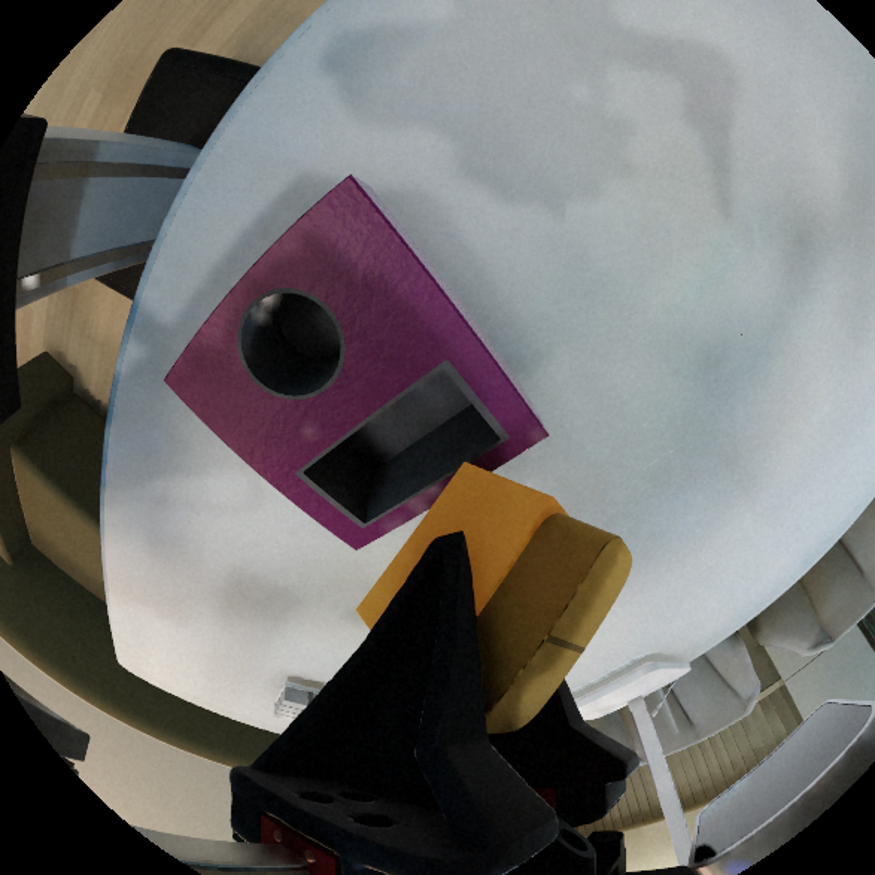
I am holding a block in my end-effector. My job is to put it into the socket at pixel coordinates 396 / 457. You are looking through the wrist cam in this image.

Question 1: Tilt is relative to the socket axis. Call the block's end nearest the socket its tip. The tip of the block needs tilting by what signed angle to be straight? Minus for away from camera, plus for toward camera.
+20°
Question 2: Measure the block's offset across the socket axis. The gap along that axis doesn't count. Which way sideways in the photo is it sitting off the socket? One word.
right
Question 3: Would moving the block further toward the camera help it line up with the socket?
Yes
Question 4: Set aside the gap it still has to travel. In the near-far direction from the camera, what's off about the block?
It's too far from the camera.
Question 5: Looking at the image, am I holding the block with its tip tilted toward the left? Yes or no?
Yes
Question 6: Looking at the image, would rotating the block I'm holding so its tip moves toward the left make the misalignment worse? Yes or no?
Yes
